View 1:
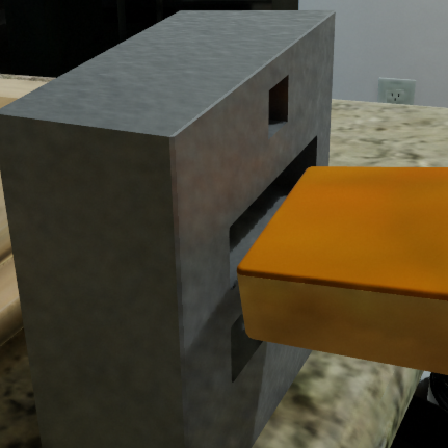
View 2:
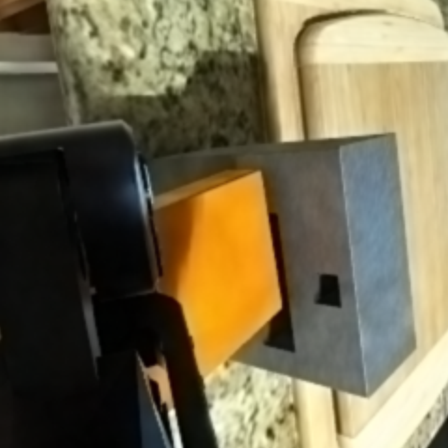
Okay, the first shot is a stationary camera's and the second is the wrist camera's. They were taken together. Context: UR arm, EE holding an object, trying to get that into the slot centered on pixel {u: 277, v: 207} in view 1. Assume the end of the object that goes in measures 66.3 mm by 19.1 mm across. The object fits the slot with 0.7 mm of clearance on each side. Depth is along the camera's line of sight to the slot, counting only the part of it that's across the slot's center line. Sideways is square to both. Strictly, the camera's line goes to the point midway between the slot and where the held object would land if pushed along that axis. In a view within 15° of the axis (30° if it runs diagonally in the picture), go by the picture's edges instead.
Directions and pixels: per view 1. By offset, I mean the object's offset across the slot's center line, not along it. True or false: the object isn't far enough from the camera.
True
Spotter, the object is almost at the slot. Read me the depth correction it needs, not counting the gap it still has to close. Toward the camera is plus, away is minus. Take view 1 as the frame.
-21.4 mm
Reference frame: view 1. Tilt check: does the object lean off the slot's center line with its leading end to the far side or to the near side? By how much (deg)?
0 deg
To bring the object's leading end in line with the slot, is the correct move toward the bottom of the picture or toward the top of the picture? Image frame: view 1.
Up
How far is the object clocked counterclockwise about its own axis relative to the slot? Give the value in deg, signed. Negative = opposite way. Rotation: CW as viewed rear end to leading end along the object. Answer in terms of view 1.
-2
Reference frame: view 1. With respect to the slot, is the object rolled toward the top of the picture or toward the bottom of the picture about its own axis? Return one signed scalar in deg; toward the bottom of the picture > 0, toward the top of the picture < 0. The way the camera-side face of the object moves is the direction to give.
-2
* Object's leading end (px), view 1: (278, 242)
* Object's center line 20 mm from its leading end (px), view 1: (365, 249)
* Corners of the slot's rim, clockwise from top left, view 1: (317, 134), (315, 190), (230, 292), (229, 227)
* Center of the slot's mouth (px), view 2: (269, 282)
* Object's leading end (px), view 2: (255, 239)
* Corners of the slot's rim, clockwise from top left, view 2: (244, 212), (277, 213), (295, 352), (263, 345)
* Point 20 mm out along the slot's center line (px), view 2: (241, 297)
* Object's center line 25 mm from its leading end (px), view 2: (222, 260)
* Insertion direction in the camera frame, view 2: [0.61, -0.18, 0.77]
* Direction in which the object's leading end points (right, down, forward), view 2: [0.49, -0.25, 0.83]
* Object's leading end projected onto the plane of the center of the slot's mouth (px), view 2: (267, 234)
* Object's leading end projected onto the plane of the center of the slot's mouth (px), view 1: (245, 235)
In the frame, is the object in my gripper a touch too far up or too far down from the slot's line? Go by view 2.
up
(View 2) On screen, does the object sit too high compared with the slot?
Yes
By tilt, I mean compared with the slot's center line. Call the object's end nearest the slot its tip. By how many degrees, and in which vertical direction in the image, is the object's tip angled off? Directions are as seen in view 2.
7° up
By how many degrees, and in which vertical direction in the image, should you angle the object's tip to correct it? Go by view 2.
7° down
